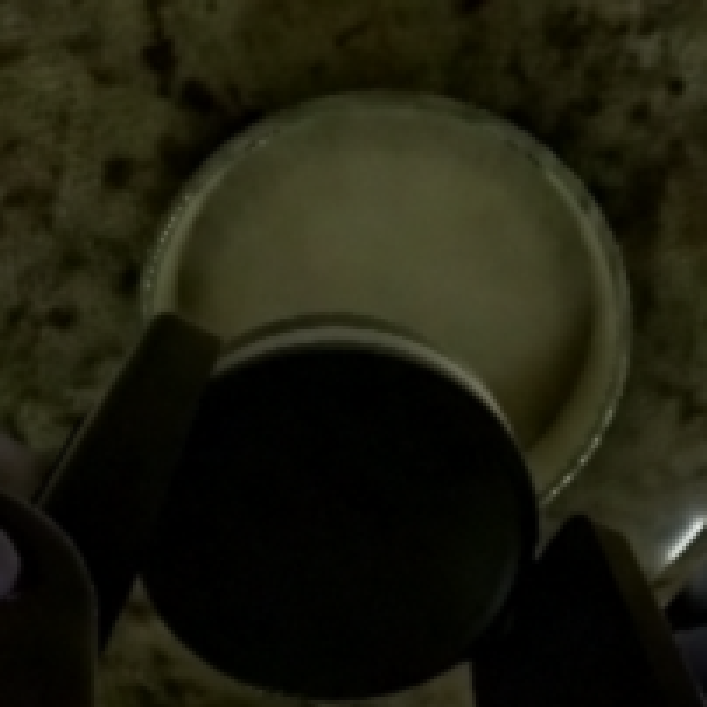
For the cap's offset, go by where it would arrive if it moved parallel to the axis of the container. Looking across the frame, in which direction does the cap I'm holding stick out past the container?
To the left.
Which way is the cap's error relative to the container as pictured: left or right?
Left
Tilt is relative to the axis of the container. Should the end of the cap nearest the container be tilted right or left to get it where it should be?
right
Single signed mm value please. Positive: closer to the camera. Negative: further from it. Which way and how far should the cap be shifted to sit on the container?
3.8
